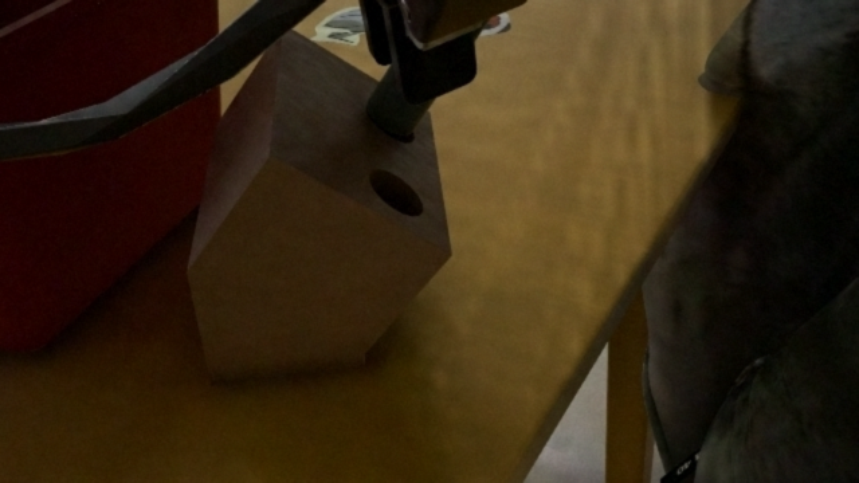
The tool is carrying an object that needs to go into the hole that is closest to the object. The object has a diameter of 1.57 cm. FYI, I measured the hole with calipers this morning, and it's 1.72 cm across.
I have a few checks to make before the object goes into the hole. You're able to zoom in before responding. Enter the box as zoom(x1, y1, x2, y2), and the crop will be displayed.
zoom(310, 40, 450, 180)
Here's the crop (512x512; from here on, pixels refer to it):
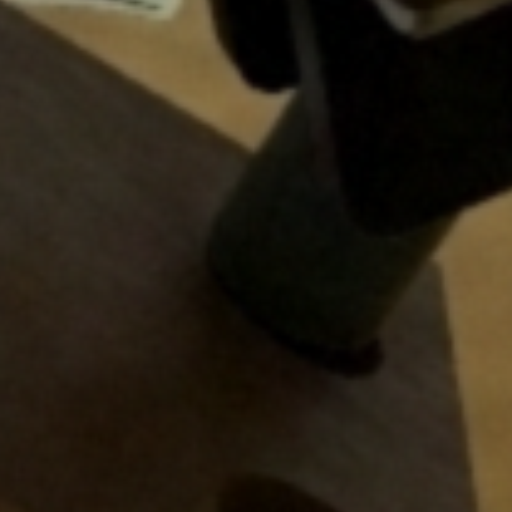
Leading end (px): (287, 291)
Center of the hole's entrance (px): (294, 301)
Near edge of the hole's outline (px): (267, 336)
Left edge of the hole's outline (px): (207, 233)
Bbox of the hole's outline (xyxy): [203, 227, 383, 377]
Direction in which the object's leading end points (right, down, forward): [-0.52, 0.69, 0.51]

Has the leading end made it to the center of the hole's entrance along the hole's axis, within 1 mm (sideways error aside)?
Yes
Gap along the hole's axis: 1 mm
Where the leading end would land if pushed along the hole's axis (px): (281, 299)
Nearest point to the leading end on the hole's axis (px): (300, 293)

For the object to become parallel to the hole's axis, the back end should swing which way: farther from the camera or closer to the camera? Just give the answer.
Farther

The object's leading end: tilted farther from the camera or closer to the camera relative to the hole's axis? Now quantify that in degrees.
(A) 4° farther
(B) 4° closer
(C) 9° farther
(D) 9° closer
A

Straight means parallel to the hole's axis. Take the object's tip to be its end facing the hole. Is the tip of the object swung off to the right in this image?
Yes.

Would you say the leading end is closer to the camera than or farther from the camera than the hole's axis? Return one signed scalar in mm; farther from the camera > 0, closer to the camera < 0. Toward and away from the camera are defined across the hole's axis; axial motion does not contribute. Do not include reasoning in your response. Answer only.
-1

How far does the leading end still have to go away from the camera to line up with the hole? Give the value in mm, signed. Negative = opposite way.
1
